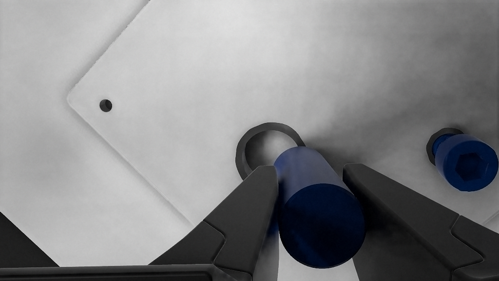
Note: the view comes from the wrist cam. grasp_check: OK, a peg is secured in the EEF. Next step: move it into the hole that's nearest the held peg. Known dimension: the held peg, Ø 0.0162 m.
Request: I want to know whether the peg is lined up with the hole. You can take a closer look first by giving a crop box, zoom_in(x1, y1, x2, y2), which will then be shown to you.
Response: zoom_in(230, 91, 420, 281)
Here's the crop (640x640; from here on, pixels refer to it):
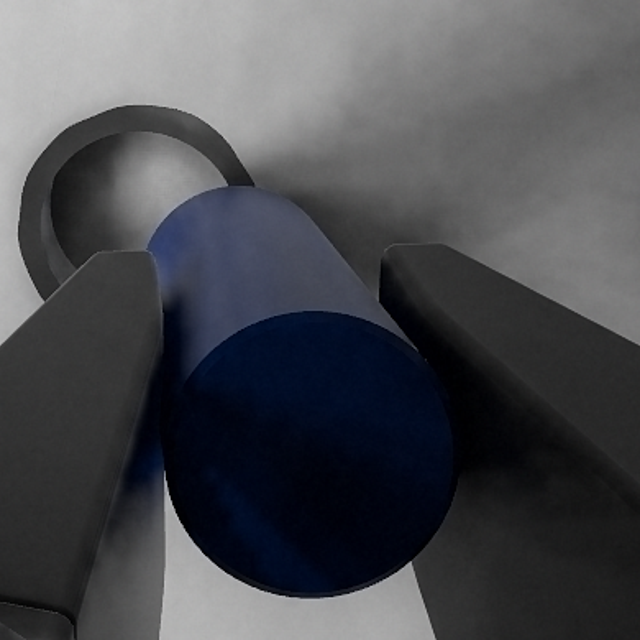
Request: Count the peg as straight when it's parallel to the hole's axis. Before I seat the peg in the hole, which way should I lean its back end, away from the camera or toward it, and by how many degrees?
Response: Away from the camera, by 6 degrees.
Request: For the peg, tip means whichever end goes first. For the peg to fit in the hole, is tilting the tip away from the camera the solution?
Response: No
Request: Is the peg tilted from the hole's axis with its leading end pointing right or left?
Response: left
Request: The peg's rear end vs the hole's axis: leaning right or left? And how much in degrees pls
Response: right, 4°
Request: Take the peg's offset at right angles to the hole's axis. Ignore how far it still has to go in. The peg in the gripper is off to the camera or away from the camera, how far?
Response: Away from the camera, 2.5 mm.
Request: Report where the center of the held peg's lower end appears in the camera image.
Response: (236, 280)
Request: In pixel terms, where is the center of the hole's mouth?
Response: (139, 229)
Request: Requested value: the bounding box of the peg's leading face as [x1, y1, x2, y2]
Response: [140, 184, 332, 374]
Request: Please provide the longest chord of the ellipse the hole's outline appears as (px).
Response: 199 px
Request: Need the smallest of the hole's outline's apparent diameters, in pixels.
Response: 191 px
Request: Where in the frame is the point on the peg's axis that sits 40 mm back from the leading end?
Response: (293, 413)
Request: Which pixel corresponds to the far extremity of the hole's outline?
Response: (127, 324)
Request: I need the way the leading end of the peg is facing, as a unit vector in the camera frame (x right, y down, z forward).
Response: [0.02, -0.13, 0.99]
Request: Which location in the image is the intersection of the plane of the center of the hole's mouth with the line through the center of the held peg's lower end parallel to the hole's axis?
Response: (236, 270)
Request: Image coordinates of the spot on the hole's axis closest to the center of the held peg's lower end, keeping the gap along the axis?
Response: (137, 237)
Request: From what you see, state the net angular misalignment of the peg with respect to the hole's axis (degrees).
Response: 7°
